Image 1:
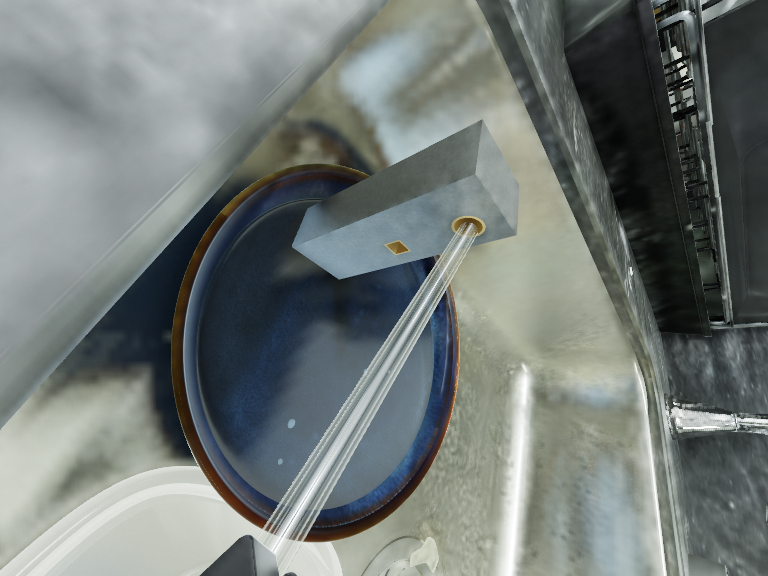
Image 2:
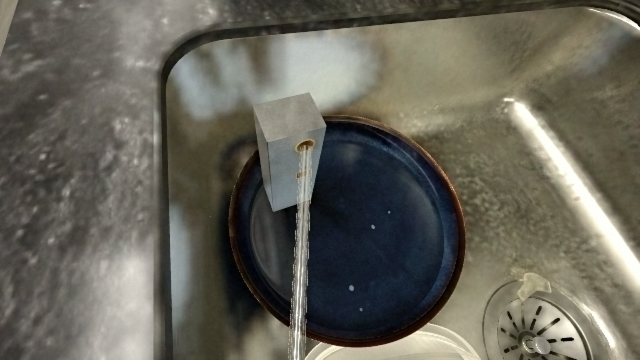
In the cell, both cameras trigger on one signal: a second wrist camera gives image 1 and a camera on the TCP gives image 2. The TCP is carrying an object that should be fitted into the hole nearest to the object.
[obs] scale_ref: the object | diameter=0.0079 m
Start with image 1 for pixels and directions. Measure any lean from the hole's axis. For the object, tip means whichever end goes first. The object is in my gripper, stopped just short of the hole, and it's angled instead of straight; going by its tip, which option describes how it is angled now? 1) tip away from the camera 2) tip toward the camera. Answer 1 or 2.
1
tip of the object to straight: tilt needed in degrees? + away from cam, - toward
-20°
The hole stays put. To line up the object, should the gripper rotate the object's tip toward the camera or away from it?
Rotate the tip 20° toward the camera.
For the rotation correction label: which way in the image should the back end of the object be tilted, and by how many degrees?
Right, 13°
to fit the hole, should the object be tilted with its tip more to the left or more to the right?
left
